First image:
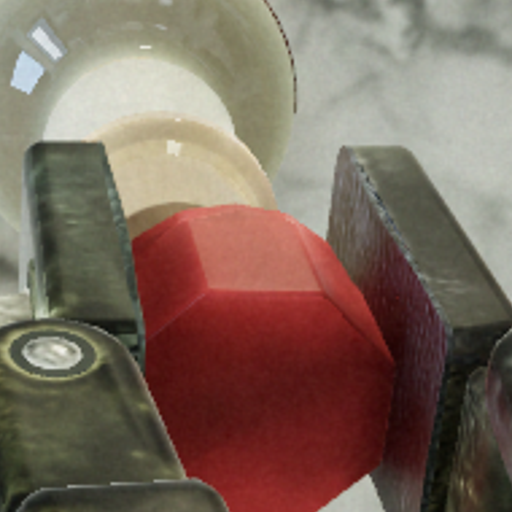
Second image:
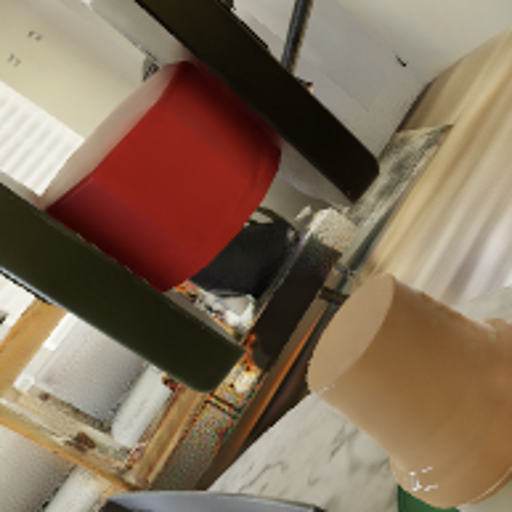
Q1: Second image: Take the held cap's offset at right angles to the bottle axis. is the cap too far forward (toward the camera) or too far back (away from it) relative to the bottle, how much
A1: too far back, 3.8 mm
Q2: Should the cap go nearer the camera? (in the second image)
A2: Yes
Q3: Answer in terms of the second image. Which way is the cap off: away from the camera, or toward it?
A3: away
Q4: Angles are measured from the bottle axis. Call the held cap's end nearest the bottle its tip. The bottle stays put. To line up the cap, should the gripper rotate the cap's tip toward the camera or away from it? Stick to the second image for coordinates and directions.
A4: Rotate the tip 11° toward the camera.
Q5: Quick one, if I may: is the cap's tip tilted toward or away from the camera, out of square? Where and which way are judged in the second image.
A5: Away
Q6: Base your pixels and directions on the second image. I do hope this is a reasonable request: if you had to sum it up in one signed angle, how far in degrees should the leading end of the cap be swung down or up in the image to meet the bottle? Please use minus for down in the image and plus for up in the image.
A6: +4°
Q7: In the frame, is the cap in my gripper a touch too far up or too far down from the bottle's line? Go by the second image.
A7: up
